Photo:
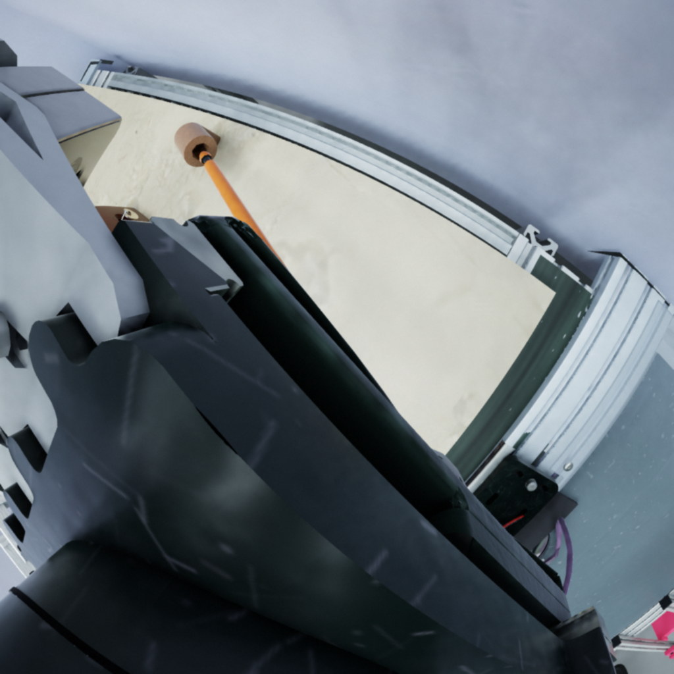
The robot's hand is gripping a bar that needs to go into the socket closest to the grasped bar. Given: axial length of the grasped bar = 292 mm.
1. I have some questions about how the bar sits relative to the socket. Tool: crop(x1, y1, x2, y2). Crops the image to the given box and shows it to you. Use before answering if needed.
crop(140, 100, 240, 200)
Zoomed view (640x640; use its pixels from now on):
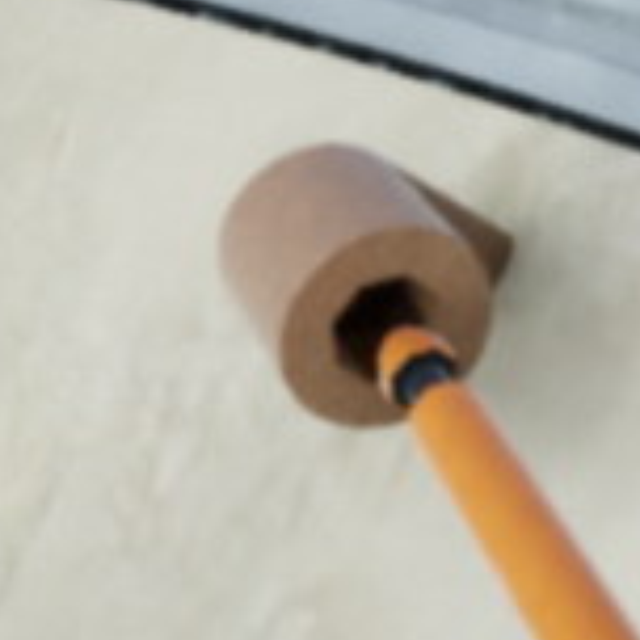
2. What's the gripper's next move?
Tilt the bar's back end 3 degrees to the right, pivoting on its leading end. Then slide it straight in.
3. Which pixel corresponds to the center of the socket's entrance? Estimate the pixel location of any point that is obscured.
[387, 329]
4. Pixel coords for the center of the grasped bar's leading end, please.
[398, 339]
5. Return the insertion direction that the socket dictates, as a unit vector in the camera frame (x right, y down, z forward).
[-0.56, -0.74, 0.38]
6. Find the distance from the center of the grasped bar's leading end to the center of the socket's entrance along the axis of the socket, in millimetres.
4
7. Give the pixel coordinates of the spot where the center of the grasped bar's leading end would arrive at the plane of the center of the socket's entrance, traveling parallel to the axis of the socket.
[390, 329]
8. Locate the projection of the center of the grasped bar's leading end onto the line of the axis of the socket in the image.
[396, 340]
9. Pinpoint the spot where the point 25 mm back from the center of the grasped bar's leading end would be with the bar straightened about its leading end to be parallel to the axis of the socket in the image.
[455, 413]
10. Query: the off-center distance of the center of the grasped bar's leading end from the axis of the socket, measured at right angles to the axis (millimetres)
0
